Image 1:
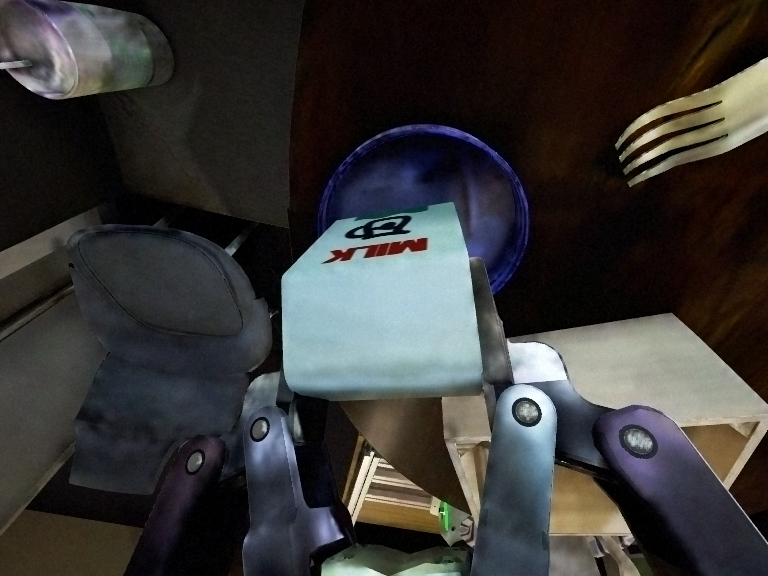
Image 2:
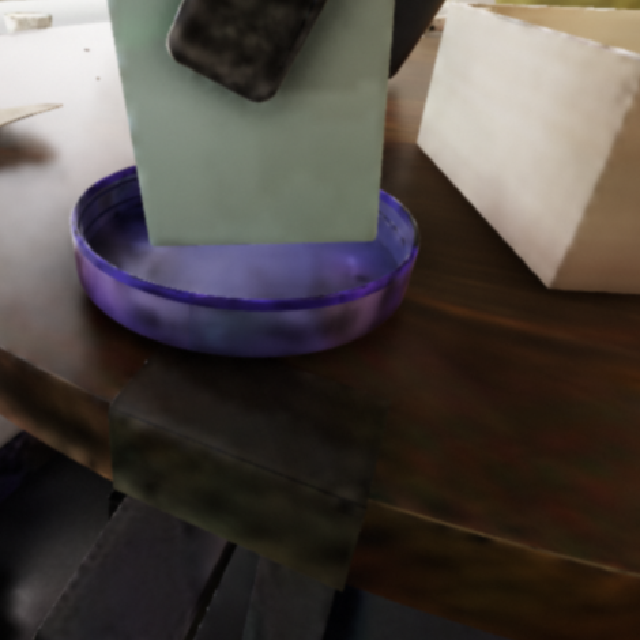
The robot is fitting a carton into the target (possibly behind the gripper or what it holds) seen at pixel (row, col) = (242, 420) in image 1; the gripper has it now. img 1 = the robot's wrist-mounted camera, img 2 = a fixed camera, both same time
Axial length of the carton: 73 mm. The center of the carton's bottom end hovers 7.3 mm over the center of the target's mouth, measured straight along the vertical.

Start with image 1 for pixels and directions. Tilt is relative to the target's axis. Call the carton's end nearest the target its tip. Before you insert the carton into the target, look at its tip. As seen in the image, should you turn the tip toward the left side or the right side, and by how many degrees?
The left side, 2.3 degrees
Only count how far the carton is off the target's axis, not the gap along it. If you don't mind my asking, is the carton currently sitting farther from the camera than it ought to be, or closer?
farther
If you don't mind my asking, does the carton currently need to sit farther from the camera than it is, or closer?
closer
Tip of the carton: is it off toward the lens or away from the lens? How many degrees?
Away from the lens, 7.0°
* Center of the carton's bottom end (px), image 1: (403, 264)
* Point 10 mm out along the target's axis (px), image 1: (420, 253)
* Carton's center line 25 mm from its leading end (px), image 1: (398, 291)
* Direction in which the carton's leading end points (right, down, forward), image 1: [0.12, -0.48, 0.87]
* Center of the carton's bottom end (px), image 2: (266, 199)
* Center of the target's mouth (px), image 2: (244, 209)
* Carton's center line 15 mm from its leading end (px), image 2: (264, 143)
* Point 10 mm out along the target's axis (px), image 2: (246, 175)
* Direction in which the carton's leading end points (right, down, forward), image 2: [0.09, 0.86, 0.50]
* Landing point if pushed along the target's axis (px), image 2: (263, 224)
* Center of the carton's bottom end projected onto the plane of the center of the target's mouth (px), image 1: (404, 256)
